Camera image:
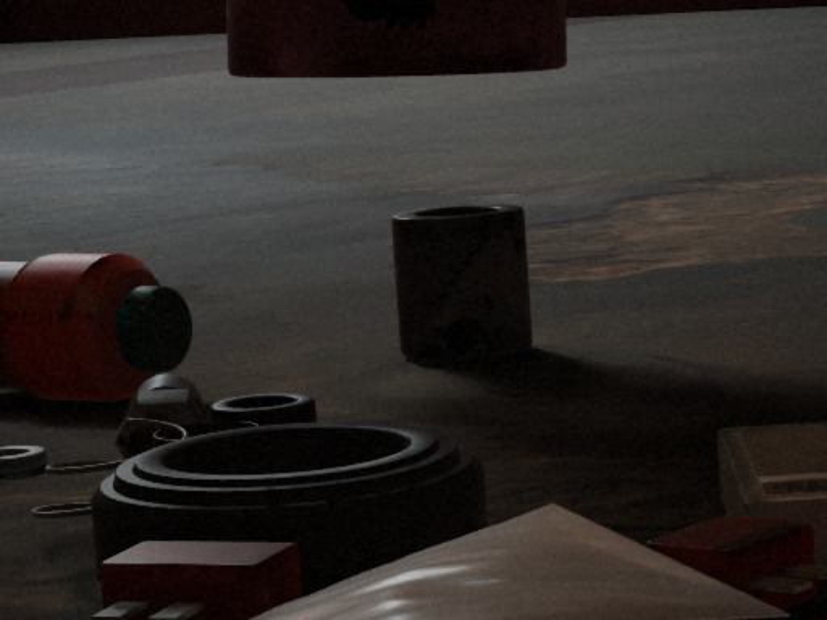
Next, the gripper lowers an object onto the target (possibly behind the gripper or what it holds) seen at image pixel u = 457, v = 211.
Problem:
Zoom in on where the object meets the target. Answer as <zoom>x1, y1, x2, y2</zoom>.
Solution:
<zoom>40, 0, 530, 490</zoom>
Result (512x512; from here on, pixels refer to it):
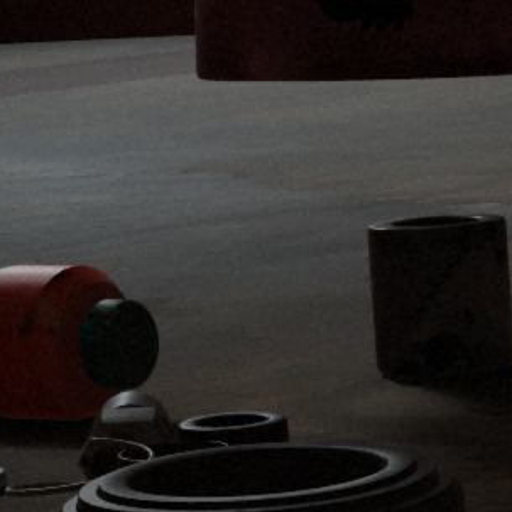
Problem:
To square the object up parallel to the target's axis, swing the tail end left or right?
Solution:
Left
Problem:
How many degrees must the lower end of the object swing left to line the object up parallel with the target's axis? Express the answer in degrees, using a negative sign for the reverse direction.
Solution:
-3
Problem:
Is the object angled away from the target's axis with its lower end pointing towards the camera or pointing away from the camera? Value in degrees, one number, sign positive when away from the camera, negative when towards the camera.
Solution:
-1
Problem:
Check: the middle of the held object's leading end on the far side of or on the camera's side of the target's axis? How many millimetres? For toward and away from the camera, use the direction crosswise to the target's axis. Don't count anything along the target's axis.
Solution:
Unclear from this view: probably between 4 mm to the camera's side and 11 mm to the far side. A closer look or another angle would help.
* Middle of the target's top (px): [436, 220]
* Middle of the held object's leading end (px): [373, 74]
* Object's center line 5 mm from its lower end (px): [373, 49]
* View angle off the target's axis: 84°
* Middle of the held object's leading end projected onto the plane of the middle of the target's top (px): [384, 224]
